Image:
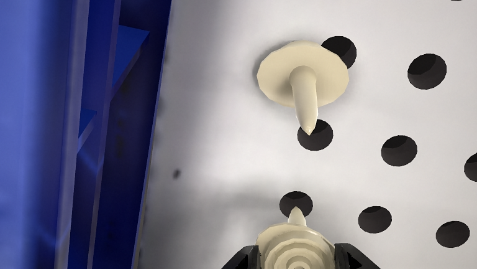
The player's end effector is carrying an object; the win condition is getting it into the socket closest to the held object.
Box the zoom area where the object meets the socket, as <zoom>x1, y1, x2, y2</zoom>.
<zoom>240, 149, 360, 269</zoom>
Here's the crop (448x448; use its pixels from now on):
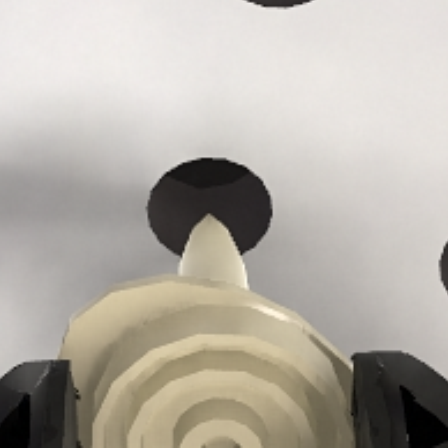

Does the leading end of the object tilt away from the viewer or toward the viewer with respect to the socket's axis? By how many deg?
10.6 deg away

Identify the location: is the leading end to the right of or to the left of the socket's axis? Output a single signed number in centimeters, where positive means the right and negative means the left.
-0.01

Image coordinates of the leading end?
(208, 213)

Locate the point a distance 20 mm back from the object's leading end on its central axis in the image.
(214, 325)

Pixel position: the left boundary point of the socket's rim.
(146, 213)

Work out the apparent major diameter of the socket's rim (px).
125

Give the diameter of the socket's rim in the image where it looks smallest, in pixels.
104

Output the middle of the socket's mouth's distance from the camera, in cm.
17.6 cm

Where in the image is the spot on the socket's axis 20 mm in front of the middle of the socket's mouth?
(218, 365)

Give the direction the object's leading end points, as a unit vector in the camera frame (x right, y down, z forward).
[0.08, -0.28, 0.96]

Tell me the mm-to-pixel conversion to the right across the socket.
12.3

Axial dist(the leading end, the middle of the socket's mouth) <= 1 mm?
yes

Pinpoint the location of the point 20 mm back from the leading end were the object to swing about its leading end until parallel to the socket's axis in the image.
(217, 368)

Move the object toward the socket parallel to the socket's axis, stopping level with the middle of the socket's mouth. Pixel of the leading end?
(208, 210)

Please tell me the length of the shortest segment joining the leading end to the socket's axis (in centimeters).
0.01
